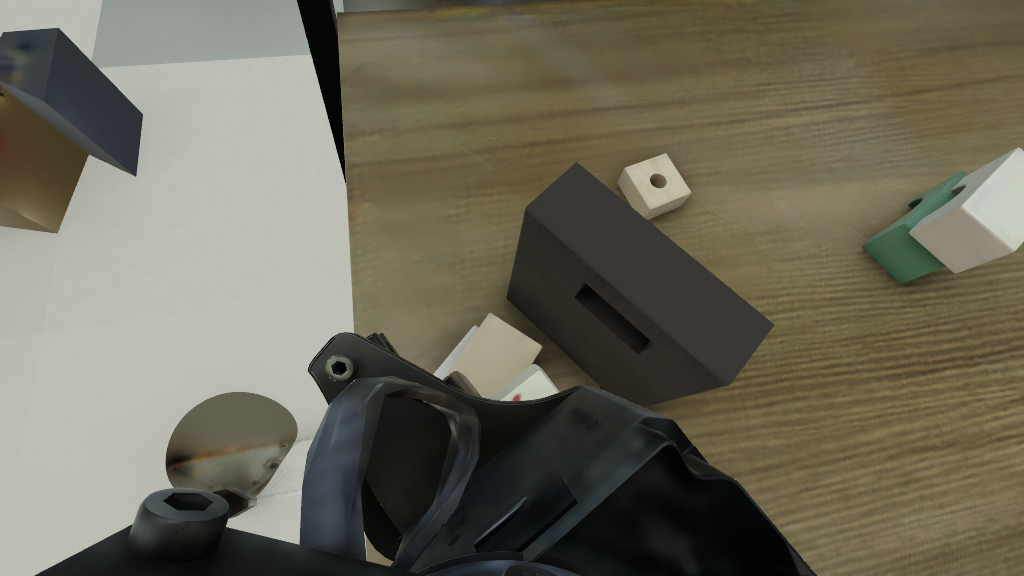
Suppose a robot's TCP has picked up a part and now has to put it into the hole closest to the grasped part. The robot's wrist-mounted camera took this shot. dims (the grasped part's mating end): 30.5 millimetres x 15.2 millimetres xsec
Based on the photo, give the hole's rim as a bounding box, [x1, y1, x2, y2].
[574, 281, 655, 354]

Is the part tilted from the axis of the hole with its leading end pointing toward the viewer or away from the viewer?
Toward

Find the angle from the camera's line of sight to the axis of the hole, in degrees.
66°

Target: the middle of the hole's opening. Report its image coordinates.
[612, 319]

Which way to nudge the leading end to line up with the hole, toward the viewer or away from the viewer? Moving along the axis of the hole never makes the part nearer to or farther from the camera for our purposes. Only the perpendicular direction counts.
Away

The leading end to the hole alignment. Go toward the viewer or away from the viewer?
Away

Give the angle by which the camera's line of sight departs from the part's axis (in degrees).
88°

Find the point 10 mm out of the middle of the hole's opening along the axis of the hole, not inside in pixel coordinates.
[594, 338]

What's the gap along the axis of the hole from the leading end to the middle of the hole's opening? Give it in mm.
34.4 mm

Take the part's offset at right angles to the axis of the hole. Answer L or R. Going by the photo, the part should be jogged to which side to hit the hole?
L

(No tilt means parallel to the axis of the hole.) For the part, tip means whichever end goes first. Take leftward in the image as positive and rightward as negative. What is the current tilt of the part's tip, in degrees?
-7°

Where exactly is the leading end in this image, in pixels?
[565, 398]

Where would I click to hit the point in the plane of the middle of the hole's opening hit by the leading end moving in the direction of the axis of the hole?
[629, 326]

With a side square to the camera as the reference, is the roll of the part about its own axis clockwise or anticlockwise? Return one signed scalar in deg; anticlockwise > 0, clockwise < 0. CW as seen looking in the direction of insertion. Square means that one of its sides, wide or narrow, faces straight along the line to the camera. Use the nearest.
-14

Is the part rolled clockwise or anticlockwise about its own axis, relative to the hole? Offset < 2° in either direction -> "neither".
Clockwise

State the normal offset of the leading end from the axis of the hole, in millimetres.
7.8 mm
